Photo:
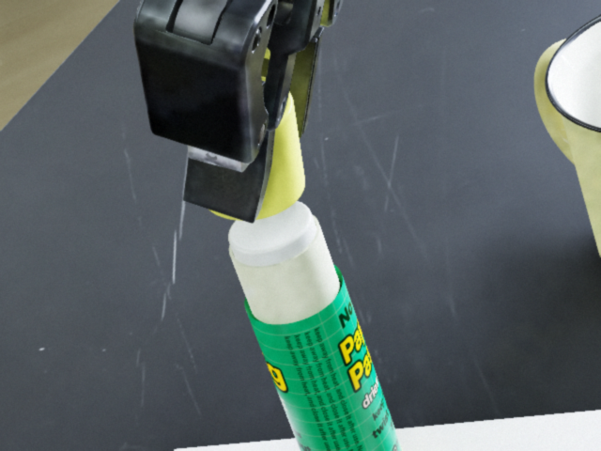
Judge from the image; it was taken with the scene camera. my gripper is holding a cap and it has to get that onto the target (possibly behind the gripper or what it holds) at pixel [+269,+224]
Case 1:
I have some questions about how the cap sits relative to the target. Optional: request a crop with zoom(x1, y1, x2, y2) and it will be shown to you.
zoom(170, 130, 350, 310)
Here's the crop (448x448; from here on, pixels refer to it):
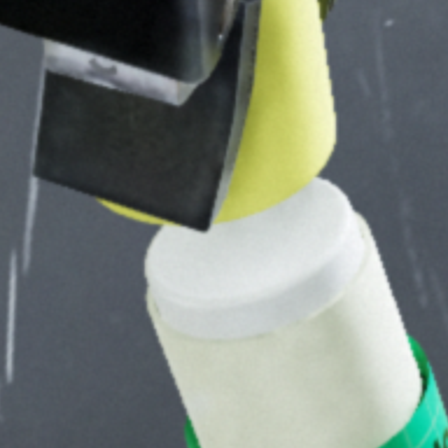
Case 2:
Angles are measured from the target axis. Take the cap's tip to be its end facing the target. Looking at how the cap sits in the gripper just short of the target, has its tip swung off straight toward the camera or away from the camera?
Its tip has swung 7° away from the camera.
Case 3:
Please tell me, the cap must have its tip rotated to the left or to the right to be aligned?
To the right.
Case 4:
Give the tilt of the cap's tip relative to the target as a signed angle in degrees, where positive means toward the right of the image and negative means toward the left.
-9°
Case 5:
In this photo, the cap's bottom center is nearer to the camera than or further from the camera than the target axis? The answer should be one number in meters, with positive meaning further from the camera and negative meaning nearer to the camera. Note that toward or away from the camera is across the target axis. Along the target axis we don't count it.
+0.0106
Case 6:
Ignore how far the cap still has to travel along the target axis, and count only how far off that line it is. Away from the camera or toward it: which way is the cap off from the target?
away
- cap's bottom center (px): (205, 142)
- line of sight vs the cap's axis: 52°
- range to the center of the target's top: 52.1 cm
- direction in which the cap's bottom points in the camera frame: [0.11, 0.76, 0.64]
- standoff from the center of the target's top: 0.0070 m
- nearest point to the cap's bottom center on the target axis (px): (228, 186)
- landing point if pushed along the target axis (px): (223, 191)
